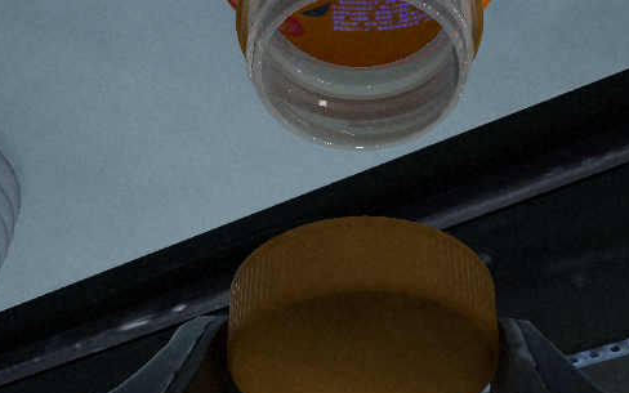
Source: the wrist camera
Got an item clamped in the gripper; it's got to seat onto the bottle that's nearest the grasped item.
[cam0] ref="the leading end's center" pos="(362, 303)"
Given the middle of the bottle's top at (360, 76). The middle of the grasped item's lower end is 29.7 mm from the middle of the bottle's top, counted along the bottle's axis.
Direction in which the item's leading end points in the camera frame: [-0.02, -0.77, 0.64]

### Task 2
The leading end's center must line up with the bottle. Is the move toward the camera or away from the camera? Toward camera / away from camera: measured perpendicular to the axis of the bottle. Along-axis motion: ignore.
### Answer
Toward

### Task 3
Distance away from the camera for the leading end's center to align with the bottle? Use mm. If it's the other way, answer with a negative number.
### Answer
-19

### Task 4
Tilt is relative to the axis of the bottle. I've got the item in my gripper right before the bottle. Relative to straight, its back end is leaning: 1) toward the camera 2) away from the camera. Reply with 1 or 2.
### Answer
1

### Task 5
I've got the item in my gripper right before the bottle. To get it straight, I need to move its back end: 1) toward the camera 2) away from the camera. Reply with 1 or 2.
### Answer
2

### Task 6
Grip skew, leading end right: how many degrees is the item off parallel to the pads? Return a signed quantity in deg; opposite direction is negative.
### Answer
-1
